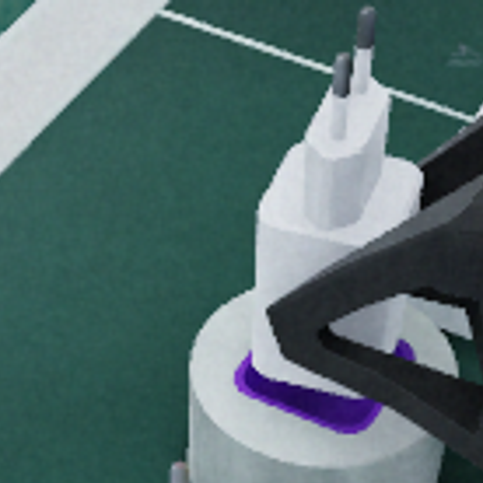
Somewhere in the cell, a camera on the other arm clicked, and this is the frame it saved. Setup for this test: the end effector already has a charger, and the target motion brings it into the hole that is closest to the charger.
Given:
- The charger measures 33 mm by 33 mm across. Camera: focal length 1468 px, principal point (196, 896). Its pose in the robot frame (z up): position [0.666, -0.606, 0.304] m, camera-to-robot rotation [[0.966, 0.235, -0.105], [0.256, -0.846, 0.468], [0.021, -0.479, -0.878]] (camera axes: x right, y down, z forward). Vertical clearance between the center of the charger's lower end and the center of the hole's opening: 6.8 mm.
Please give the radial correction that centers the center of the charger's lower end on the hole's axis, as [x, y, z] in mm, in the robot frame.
[-0.1, 0.4, 0.0]

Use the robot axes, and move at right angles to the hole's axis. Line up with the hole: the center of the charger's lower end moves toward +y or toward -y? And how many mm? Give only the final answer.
0.4 mm +y

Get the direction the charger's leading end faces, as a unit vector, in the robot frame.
[0.03, -0.01, -1.00]

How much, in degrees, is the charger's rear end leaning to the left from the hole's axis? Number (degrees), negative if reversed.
1.4

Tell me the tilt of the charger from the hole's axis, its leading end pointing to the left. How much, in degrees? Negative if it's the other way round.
-1.4

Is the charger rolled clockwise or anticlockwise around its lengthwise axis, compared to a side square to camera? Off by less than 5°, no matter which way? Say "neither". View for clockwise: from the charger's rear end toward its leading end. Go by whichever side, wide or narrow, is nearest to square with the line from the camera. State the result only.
clockwise

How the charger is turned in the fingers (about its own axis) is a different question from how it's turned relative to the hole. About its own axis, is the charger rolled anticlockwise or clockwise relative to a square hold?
anticlockwise

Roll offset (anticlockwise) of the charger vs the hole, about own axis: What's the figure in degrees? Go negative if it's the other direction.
9.3

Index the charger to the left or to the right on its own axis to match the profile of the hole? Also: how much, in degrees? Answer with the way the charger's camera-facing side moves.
9.3° left

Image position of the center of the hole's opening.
(324, 366)

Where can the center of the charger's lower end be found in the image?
(327, 346)

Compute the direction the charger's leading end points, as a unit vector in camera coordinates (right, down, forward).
[0.00, 0.50, 0.87]

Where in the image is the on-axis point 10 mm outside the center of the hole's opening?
(328, 335)

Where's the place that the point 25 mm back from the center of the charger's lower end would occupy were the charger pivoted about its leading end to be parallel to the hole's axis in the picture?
(337, 263)
